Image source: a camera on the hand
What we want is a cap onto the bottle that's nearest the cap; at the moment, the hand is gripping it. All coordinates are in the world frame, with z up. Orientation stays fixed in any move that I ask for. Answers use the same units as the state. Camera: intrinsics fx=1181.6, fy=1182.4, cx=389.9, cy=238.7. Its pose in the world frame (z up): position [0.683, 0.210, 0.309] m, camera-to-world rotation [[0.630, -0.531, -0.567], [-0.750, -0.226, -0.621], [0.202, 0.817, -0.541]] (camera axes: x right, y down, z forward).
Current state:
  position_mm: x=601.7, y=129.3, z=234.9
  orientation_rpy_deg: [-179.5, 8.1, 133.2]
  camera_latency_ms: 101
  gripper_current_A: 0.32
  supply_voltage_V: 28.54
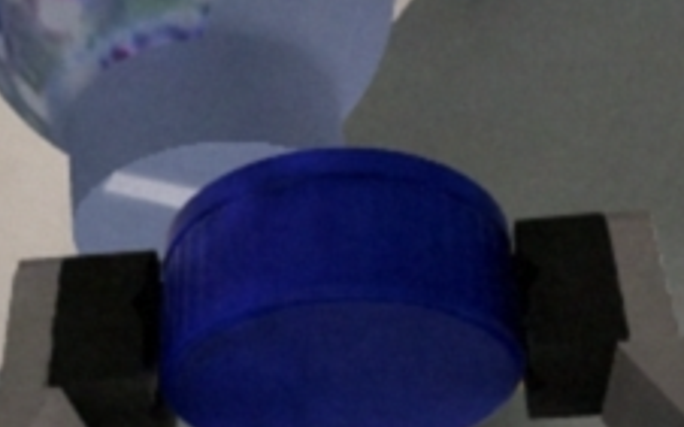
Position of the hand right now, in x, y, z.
x=601.7, y=129.3, z=234.9

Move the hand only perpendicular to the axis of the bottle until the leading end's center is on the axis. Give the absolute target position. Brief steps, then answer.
Now at x=601.7, y=129.3, z=234.9
Move by x=-11.3, y=8.0, z=0.0
x: 601.7 - 11.3 = 590.4
y: 129.3 + 8.0 = 137.3
z: 234.9 + 0.0 = 234.9
So: x=590.4, y=137.3, z=234.9

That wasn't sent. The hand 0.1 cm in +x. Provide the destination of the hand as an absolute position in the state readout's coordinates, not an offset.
x=602.7, y=129.3, z=234.9
